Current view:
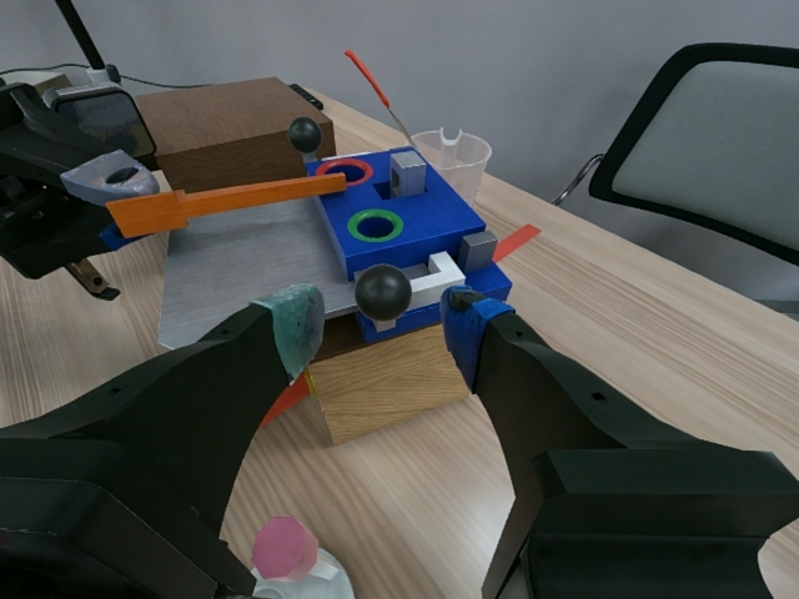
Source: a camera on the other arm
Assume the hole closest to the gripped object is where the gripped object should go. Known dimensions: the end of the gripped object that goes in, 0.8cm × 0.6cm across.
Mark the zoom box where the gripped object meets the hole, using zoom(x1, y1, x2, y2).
zoom(260, 90, 420, 250)
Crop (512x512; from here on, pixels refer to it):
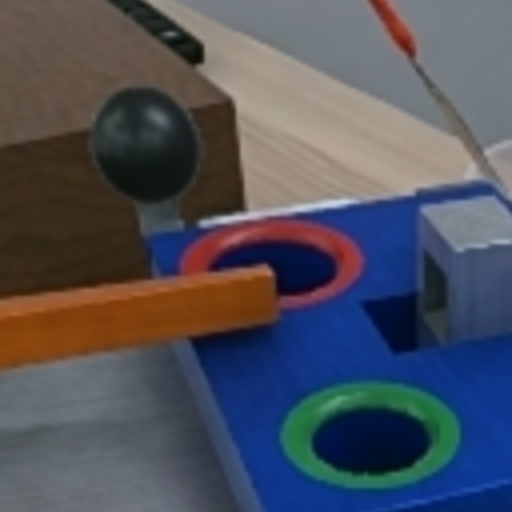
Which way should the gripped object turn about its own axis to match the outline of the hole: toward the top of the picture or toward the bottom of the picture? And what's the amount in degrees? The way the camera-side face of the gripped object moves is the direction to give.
Can't tell exactly from this view: probably between 1.0° up and 36.0° down. A closer look or another angle would help.
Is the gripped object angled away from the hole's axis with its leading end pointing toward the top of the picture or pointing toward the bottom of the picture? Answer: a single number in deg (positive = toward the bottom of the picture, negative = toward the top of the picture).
0.0
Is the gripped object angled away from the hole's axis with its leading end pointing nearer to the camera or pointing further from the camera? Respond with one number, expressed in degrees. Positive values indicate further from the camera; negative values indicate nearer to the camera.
+1.1
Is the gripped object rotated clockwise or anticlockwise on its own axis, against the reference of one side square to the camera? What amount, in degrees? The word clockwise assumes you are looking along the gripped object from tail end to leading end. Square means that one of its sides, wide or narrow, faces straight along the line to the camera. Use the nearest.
Hard to tell from this view: somewhere between 37.0° clockwise and 0.0°. I'd look again from closer, or from another side.
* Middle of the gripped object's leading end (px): (274, 293)
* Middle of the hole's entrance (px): (435, 296)
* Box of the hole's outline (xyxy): [424, 251, 446, 341]
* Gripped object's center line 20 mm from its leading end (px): (153, 313)
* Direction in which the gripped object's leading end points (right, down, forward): [0.92, -0.26, 0.28]
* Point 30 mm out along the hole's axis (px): (263, 326)
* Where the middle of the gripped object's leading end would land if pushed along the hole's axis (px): (425, 267)
